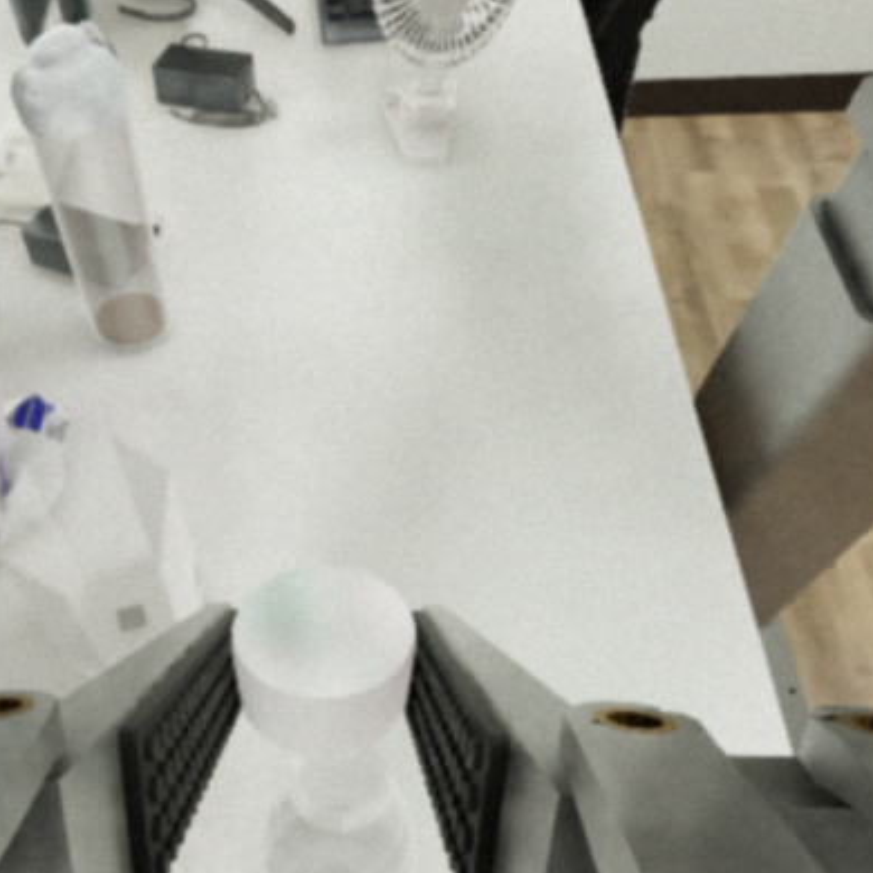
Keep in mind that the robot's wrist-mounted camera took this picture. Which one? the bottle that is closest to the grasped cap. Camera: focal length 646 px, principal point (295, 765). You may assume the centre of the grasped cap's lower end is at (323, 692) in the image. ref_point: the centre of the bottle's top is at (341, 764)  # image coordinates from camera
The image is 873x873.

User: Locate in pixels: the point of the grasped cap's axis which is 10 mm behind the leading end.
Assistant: (323, 659)
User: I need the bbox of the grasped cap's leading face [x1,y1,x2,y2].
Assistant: [242, 633, 405, 760]
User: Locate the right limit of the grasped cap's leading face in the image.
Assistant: (405, 694)
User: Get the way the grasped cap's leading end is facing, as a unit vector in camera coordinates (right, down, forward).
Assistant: [0.03, 0.54, 0.84]
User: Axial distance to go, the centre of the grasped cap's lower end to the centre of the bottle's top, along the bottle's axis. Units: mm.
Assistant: 37 mm
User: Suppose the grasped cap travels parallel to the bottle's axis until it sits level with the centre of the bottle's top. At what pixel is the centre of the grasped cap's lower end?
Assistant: (323, 763)
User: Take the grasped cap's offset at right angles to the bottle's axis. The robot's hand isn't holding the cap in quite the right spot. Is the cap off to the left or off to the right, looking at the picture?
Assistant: It's off to the left.
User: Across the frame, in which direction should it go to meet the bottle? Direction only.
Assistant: right
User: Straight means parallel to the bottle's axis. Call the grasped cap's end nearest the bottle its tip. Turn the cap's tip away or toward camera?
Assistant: away
